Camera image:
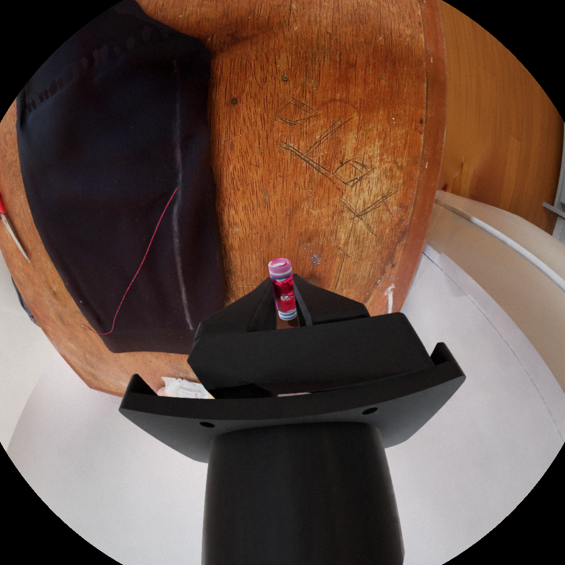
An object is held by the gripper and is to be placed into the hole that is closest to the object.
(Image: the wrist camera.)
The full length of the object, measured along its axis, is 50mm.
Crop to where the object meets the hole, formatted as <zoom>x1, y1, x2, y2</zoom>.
<zoom>220, 220, 340, 340</zoom>
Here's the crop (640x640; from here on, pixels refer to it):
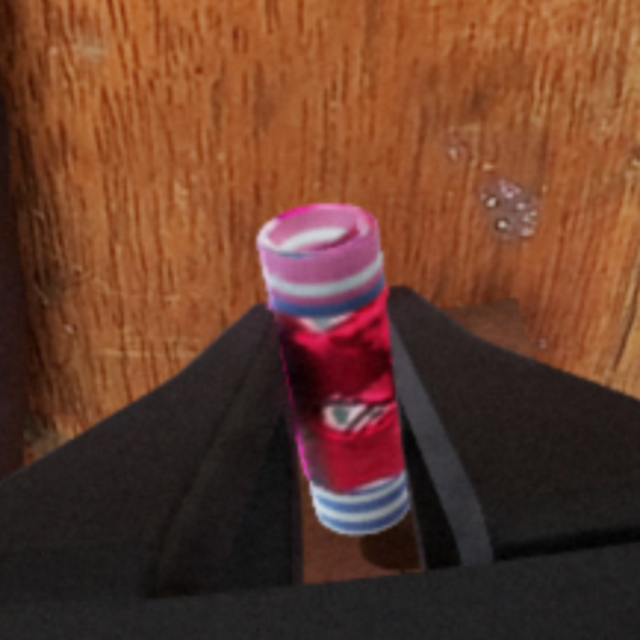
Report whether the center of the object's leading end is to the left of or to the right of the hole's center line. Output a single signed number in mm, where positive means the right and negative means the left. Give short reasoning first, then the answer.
Leading end at (363, 504), hole at (410, 539)
Gap along the axis ≈ 8.6 mm
Pushed straight in, it lands at (371, 548)
Its miss has a component of 40.7 px to the left
Scale that way ≈ 6.99 px/mm
Offset = 40.7 / 6.99 = 5.8 mm
Answer: -5.8
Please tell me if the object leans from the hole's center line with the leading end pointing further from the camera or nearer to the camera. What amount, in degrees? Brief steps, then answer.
If it were straight, the object would be seen about 48° from end-on
It's seen about 37° from end-on
Its back end leans 48 - 37 = 11° nearer to the camera, so its leading end points further from the camera
Answer: further, 11°
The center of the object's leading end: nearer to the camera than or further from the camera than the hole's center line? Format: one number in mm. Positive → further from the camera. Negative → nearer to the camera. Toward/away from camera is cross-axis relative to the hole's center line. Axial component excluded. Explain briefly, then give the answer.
Leading end at (363, 504), hole at (410, 539)
Gap along the axis ≈ 8.6 mm
Pushed straight in, it lands at (371, 548)
Its miss has a component of 2.9 px nearer to the camera
Scale that way ≈ 4.84 px/mm
Offset = 2.9 / 4.84 = 0.6 mm
Answer: -0.6
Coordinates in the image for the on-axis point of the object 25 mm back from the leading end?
(342, 383)
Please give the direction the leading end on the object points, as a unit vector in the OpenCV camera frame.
[0.12, 0.70, 0.70]
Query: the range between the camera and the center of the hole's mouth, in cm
17.2 cm
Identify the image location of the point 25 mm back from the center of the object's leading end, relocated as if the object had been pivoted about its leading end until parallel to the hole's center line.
(337, 359)
